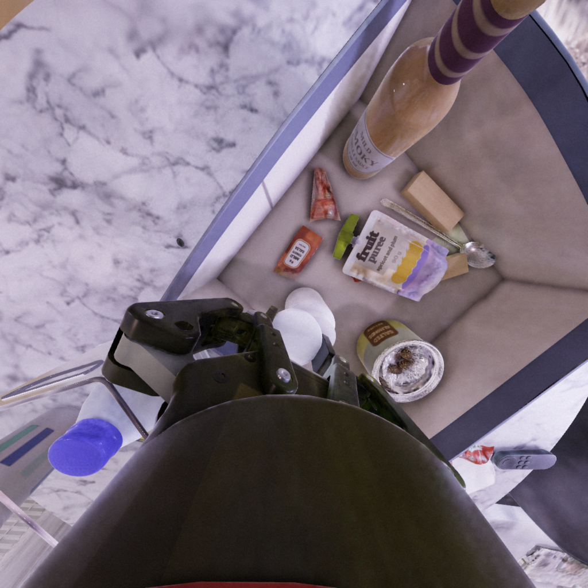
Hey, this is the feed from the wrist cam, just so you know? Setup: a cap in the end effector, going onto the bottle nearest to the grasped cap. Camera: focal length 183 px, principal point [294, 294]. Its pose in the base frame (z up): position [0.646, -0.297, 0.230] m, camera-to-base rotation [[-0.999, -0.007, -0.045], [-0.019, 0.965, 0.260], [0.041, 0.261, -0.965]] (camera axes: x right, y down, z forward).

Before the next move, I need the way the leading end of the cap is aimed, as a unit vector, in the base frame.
[-0.01, 0.19, -0.98]
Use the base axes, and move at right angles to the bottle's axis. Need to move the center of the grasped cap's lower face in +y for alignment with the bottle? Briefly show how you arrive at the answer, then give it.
Move right ≈ 17.5 mm, along [-0.98, -0.20, 0.00]
Move away from the camera ≈ 9.8 mm, along [-0.20, 0.98, 0.00]
y: 17.5 × -0.2 + 9.8 × 0.98 = 6.1 mm
Answer: yes
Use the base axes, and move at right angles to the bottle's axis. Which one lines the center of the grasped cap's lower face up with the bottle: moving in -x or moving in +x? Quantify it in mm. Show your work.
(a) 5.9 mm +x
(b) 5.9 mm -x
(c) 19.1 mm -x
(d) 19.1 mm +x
Move right ≈ 17.5 mm, along [-0.98, -0.20, 0.00]
Move away from the camera ≈ 9.8 mm, along [-0.20, 0.98, 0.00]
x: 17.5 × -0.98 + 9.8 × -0.2 = -19.1 mm
Answer: c
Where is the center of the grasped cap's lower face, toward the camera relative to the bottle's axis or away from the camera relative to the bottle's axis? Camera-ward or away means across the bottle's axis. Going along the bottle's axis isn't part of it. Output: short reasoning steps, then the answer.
Leading end at [293, 335], bottle at [313, 337]
Gap along the axis ≈ 6.7 mm
Pushed straight on, it lands at [292, 331]
Its miss has a component of 9.8 px toward the camera
Scale that way ≈ 1.0 px/mm
Offset = 9.8 / 1.0 = 9.8 mm
Answer: toward
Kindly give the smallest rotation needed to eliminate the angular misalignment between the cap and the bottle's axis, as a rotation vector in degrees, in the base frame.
[-11, -1, 0]
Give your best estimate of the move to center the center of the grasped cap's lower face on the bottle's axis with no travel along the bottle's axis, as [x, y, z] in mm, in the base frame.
[-19.1, 6.1, 0.0]
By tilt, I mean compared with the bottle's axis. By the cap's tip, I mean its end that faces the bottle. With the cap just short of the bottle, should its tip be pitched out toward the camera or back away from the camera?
Out toward the camera
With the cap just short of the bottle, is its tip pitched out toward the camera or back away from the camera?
Back away from the camera
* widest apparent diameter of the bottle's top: 45 px
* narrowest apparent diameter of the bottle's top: 40 px
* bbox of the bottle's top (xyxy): [291, 316, 335, 357]
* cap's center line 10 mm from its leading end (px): [293, 338]
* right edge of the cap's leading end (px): [319, 329]
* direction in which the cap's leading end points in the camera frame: [-0.03, -0.08, 1.00]
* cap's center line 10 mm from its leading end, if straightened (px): [293, 341]
